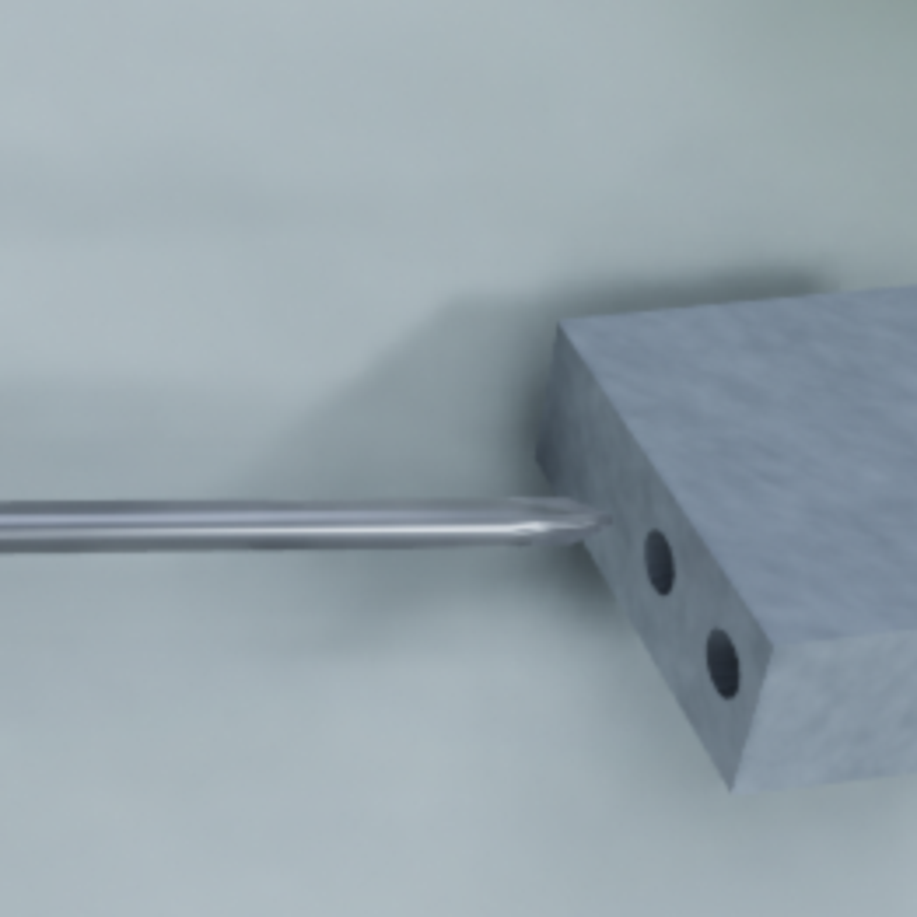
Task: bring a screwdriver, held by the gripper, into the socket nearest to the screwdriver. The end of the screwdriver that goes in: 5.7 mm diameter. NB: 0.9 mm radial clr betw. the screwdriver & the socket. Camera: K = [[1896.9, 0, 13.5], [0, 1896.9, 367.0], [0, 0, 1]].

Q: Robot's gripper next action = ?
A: Swing the screwdriver's rear end 5° toward the bottom of the picture and 4° to the far side, pivoting on its leading end. Move the screwdriver 5 mm toward the bottom of the picture and 2 mm to the far side. Then push it straight in.
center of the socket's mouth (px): [659, 562]
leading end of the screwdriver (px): [610, 521]
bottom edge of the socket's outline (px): [664, 595]
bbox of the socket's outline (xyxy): [644, 528, 674, 595]
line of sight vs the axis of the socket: 66°
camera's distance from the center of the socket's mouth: 22.8 cm
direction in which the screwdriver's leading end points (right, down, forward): [0.99, 0.00, 0.16]
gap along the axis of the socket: 6 mm
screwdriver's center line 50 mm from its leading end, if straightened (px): [171, 569]
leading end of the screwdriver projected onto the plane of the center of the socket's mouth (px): [660, 515]
